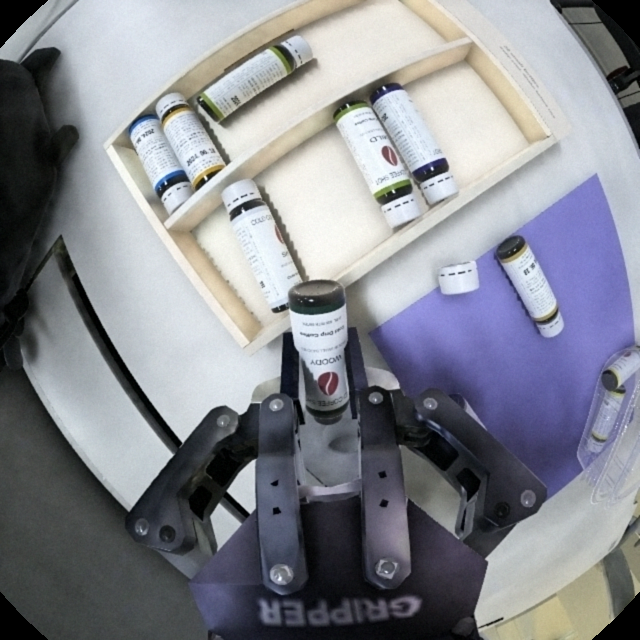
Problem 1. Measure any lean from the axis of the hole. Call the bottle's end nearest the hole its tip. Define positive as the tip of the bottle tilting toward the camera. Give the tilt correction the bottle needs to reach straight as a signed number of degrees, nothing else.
-3
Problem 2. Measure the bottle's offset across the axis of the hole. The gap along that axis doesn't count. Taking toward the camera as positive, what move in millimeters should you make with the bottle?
4.6 mm
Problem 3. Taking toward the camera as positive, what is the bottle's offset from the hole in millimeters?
-4.6 mm
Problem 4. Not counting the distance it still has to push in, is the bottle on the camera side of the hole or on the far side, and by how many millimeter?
On the far side, 4.6 mm.
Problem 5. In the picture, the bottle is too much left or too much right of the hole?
Too much left
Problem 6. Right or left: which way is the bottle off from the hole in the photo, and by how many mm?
Left, 8.1 mm
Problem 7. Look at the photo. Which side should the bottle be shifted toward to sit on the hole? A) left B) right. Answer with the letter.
B
